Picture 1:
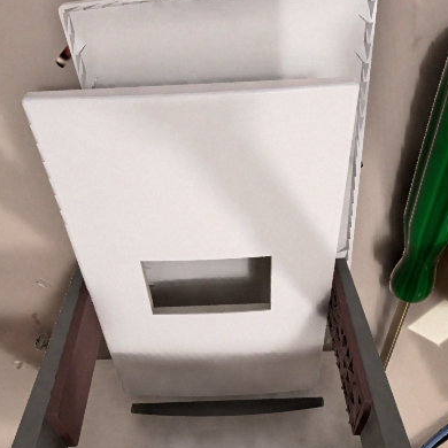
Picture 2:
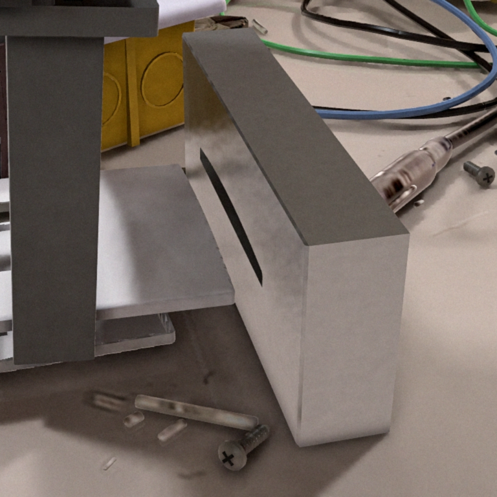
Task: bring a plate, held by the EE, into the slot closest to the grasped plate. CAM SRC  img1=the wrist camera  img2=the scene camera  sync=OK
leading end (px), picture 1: (220, 390)
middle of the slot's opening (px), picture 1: (227, 408)
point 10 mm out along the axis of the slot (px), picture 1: (225, 393)
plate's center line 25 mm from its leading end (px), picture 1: (216, 351)
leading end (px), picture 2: (205, 222)
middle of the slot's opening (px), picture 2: (227, 205)
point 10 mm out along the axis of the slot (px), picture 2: (195, 209)
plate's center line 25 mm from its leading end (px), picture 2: (122, 230)
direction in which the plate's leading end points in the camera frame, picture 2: [0.97, -0.10, 0.22]
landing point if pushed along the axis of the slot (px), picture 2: (229, 219)
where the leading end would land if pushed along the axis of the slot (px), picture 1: (221, 401)
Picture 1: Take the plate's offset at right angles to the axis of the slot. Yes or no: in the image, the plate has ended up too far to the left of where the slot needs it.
Yes
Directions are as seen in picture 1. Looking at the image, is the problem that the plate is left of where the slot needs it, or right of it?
It's left of it.
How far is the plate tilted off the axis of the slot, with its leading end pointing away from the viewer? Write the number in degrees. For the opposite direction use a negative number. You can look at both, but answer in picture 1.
+1
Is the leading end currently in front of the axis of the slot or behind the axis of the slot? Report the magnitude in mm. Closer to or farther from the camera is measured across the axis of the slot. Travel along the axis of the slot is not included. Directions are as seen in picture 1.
behind, 3.7 mm
